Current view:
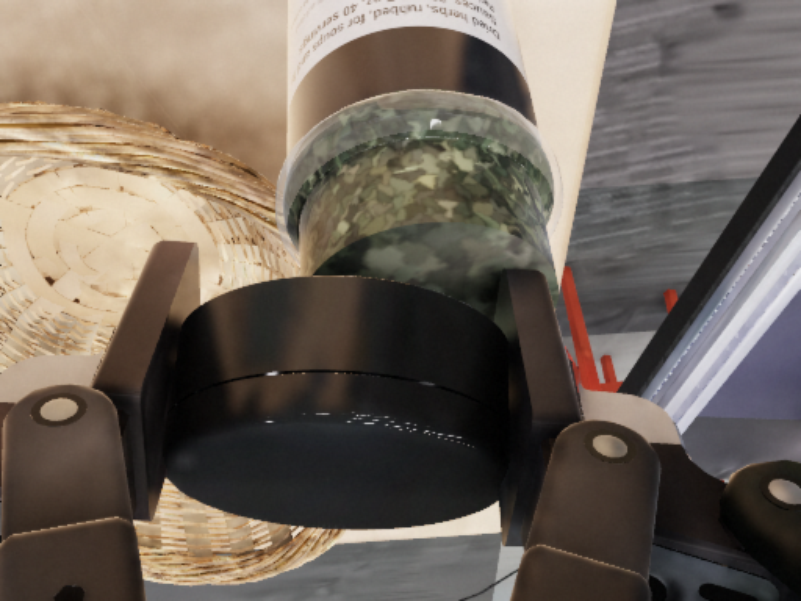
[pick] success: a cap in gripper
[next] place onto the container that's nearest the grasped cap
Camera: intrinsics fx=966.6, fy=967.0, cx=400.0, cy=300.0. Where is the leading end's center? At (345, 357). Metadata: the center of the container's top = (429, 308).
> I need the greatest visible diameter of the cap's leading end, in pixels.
335

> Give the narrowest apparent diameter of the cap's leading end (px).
144

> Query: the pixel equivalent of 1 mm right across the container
6.2

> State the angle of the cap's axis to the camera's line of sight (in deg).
65

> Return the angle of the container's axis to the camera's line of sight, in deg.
54

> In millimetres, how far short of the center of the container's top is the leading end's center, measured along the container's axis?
10.7 mm

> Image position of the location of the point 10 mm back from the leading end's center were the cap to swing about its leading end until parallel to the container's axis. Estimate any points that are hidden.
(347, 415)

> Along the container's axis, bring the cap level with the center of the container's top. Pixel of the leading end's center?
(343, 300)

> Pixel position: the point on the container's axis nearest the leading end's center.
(435, 364)

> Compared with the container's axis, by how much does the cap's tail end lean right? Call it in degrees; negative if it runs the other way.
-5

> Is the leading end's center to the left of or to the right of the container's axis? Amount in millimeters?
13.6 mm left

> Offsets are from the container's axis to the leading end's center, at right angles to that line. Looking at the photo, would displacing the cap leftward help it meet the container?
No

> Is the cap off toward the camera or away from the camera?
toward the camera

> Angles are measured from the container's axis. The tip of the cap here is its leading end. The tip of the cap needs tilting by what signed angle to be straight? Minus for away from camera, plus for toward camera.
-8°
